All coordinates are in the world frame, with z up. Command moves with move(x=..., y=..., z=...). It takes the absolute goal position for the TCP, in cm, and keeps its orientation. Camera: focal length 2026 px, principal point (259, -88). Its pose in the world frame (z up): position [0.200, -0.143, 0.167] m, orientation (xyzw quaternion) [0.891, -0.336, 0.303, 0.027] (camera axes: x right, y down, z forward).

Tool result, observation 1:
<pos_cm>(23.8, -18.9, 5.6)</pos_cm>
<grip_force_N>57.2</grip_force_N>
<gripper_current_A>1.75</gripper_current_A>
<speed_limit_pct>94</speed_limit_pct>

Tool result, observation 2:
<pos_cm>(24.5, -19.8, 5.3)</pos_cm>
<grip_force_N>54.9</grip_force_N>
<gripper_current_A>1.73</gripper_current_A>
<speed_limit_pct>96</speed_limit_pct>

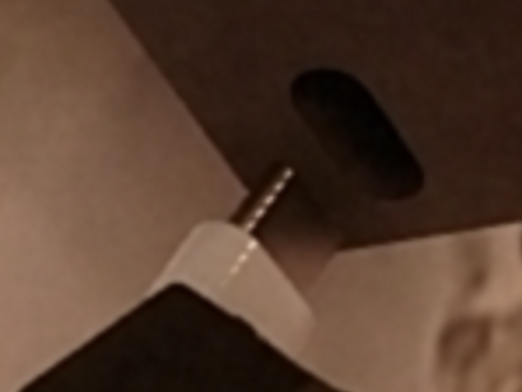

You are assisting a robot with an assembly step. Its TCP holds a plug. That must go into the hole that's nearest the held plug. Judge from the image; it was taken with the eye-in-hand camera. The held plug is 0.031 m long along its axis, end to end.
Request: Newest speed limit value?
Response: 96%
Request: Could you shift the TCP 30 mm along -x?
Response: move(x=21.5, y=-19.8, z=5.3)
